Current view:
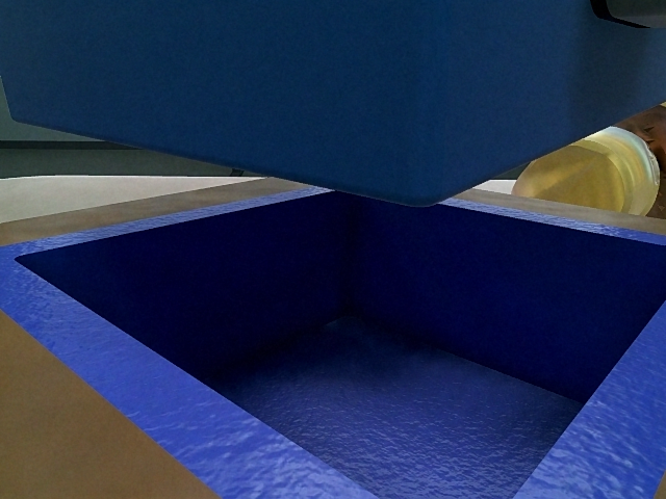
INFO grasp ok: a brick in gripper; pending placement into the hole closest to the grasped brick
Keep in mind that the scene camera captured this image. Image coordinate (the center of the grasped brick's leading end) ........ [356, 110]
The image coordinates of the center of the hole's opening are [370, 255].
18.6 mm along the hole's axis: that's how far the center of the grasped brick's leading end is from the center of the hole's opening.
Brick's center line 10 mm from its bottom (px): [355, 31]
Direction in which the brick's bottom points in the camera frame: [0.03, 0.93, 0.37]
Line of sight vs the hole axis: 71°
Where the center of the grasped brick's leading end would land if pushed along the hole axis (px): [352, 239]
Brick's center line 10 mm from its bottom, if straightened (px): [358, 31]

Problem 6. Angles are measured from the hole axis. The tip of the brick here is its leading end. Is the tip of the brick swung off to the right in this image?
Yes.

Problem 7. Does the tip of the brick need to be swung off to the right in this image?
No.

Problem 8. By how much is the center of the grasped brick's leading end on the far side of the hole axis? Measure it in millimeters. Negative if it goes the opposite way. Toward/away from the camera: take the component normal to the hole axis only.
+7

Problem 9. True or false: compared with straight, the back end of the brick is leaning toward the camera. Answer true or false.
true

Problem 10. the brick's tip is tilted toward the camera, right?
no
